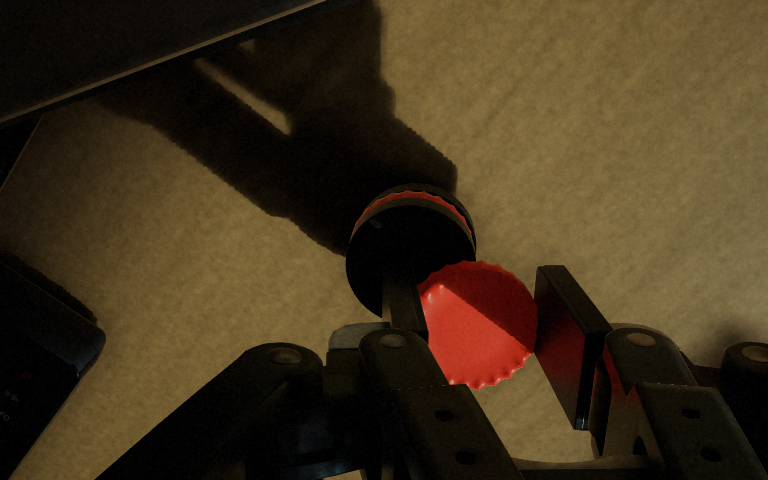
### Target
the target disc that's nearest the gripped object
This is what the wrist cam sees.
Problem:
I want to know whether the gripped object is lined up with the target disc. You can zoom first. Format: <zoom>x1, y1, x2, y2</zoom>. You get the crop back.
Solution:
<zoom>240, 110, 610, 480</zoom>
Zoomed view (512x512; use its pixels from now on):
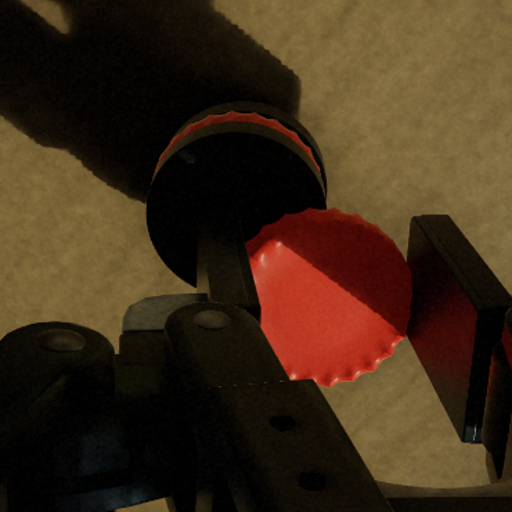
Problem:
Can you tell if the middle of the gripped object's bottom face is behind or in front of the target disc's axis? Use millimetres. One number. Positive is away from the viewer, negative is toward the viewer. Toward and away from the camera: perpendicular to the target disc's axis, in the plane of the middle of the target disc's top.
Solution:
11.6
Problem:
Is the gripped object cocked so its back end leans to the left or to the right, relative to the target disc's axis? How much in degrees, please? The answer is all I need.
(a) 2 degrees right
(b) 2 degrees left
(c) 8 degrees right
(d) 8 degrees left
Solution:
c
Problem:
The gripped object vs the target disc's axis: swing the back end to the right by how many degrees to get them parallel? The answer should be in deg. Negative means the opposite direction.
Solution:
-8
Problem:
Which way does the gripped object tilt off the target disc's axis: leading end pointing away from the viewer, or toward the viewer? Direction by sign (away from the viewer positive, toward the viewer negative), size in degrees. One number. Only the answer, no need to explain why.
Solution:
2
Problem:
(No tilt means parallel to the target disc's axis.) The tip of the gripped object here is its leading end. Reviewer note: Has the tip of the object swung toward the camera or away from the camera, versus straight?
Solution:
The tip has swung 2° away from the camera.
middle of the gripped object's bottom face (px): (316, 290)
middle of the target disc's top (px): (235, 218)
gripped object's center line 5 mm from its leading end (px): (321, 303)
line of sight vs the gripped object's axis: 28 degrees
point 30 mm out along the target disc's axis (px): (225, 301)
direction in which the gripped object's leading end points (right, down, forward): [-0.05, -0.34, 0.94]
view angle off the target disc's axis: 24 degrees
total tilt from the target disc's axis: 8 degrees
